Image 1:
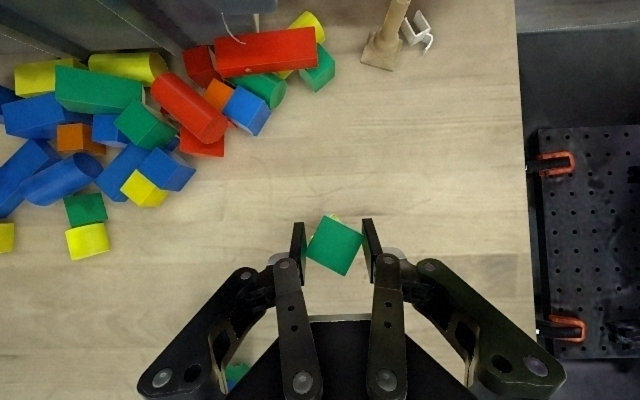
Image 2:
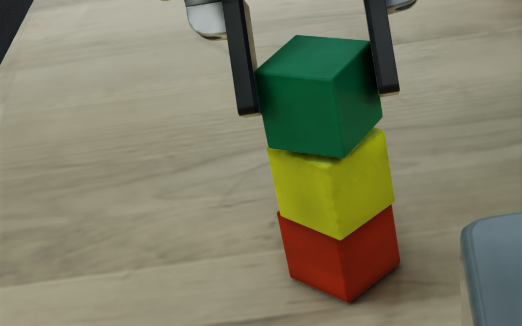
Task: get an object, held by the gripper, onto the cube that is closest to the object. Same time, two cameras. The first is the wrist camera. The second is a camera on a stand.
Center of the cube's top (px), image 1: [334, 241]
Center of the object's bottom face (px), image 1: [333, 240]
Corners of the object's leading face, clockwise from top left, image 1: [325, 213], [360, 231], [342, 266], [307, 248]
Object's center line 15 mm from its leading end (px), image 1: [334, 242]
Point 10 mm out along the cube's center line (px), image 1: [335, 243]
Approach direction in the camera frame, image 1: [0.04, 0.04, 1.00]
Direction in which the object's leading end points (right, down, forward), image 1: [0.04, 0.04, 1.00]
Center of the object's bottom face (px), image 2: [326, 133]
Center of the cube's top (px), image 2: [324, 137]
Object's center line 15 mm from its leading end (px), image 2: [319, 94]
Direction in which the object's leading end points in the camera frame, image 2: [0.18, 0.86, 0.49]
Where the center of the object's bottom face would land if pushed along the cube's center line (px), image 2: [327, 139]
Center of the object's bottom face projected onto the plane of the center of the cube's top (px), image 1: [333, 239]
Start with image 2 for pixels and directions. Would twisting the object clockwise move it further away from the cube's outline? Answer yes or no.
No
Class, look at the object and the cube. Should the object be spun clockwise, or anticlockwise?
clockwise
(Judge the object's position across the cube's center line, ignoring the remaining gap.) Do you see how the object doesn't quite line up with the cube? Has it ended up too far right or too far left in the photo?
It's ended up too far right.
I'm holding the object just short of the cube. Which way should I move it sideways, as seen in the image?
Left.
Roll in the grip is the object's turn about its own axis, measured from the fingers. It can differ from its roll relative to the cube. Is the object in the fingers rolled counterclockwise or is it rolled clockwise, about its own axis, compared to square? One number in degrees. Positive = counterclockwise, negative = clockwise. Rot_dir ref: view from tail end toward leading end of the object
-30
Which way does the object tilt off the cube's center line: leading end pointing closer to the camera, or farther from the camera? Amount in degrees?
0°
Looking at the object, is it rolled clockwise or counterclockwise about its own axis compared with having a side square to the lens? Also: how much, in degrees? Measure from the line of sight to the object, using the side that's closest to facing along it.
33° clockwise
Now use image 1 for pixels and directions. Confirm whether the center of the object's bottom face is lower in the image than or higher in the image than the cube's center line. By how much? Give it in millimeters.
1.5 mm higher
